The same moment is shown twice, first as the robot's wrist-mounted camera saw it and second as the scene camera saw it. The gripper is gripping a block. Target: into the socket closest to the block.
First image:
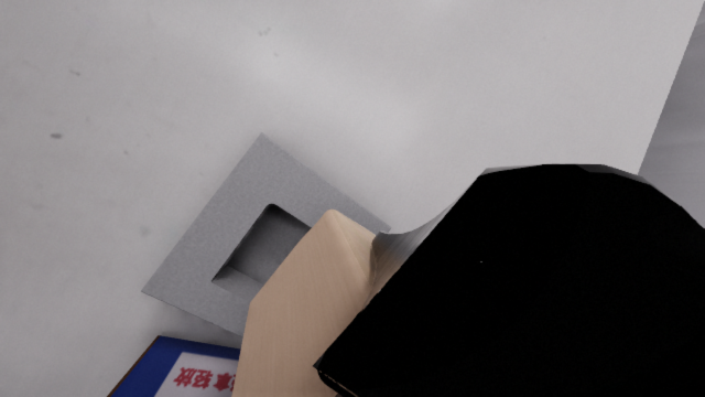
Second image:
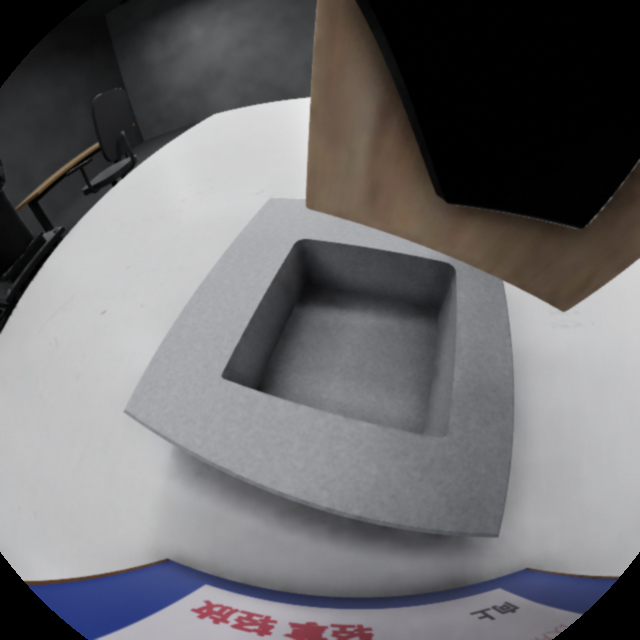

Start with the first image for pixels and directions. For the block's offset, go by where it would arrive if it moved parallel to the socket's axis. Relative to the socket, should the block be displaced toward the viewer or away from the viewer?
Away from the viewer
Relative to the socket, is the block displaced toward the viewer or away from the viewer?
Toward the viewer
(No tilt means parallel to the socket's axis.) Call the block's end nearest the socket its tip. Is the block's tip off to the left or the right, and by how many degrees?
The left, 4°
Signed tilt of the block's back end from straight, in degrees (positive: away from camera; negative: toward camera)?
+15°
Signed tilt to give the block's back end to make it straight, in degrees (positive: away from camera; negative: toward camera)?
-15°
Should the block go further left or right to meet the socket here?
left
